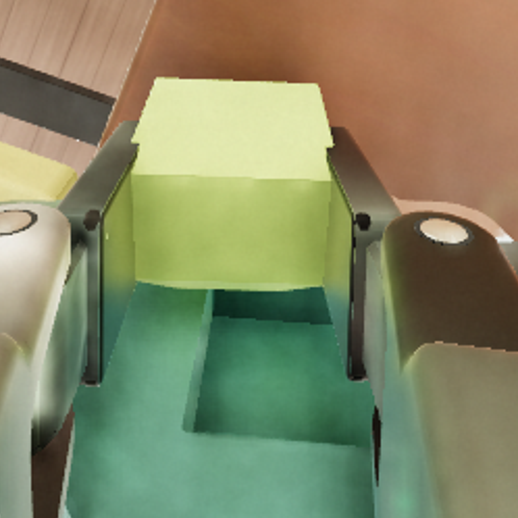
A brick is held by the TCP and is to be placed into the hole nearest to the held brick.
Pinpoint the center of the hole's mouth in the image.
[311, 334]
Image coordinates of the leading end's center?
[230, 234]
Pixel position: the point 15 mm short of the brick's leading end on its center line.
[233, 165]
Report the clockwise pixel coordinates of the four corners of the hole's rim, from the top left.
[214, 253], [400, 267], [457, 454], [180, 431]
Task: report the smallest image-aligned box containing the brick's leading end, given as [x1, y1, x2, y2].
[141, 186, 313, 297]
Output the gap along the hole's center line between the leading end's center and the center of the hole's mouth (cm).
0.65
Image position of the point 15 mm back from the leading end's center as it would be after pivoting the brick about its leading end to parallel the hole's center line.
[234, 161]
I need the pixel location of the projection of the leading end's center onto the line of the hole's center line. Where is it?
[314, 299]
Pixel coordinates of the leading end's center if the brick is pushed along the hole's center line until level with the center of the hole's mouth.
[229, 265]
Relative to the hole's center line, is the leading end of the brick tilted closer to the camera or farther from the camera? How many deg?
5.2° farther
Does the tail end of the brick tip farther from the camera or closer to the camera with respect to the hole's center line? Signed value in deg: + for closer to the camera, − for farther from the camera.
+5.2
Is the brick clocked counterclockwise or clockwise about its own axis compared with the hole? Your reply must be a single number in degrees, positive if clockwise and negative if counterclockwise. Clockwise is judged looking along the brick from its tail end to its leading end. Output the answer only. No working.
-3.3
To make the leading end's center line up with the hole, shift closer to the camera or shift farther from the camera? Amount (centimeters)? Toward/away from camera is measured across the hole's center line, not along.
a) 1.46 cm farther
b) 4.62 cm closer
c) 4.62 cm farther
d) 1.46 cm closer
d
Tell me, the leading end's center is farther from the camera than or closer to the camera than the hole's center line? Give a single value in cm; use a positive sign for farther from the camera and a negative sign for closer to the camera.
+1.46
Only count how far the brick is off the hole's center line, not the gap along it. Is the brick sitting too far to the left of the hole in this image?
Yes
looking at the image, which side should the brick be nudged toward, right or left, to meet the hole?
right
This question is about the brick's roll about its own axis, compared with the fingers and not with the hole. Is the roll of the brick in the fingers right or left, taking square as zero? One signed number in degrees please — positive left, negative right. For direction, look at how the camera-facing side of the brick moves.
+0.2
